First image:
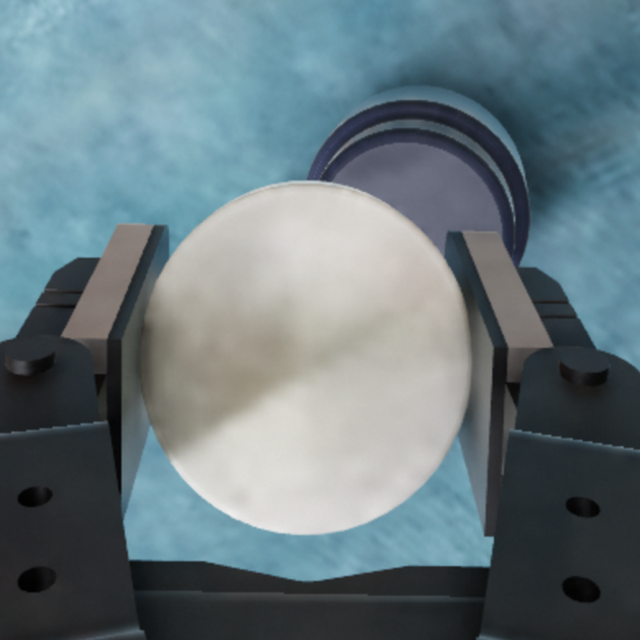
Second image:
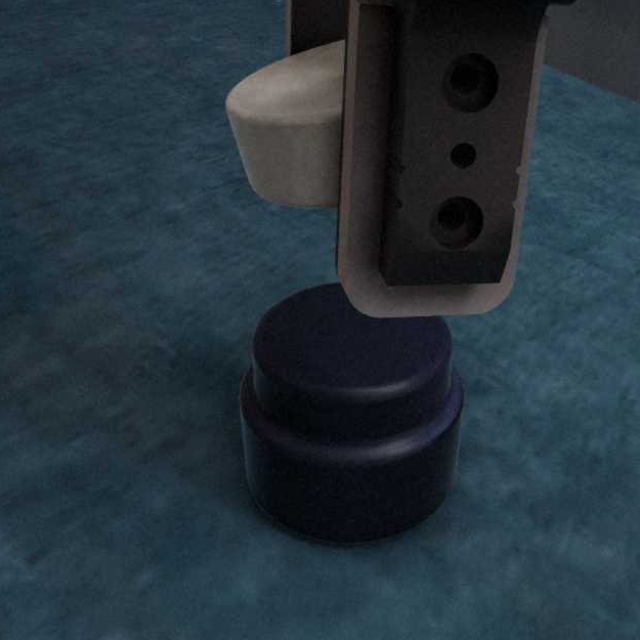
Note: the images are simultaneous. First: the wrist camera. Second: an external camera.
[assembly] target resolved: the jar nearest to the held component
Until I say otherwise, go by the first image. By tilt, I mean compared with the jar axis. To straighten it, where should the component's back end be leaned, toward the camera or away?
It should be leaned away from the camera.

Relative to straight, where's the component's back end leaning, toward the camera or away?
It's leaning toward the camera.

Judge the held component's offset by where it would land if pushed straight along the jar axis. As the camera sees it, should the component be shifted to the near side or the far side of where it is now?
the near side

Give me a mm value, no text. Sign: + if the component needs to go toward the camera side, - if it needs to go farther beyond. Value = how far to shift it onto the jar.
5.8

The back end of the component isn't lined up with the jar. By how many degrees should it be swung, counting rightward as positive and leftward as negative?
-5.4°

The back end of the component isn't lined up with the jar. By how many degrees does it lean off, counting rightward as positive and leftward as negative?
+5.4°
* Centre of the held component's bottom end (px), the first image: (306, 337)
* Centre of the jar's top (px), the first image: (408, 234)
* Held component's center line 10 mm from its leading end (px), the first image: (306, 351)
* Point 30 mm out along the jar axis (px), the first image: (392, 298)
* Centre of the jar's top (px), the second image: (353, 331)
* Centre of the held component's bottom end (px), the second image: (388, 151)
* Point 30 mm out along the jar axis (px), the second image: (354, 174)
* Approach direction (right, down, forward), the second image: [-0.09, 0.81, 0.58]
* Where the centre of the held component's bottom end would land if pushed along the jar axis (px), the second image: (383, 364)
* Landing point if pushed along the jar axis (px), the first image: (345, 247)

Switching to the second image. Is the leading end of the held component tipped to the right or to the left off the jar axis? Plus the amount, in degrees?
Right, 14.2 degrees
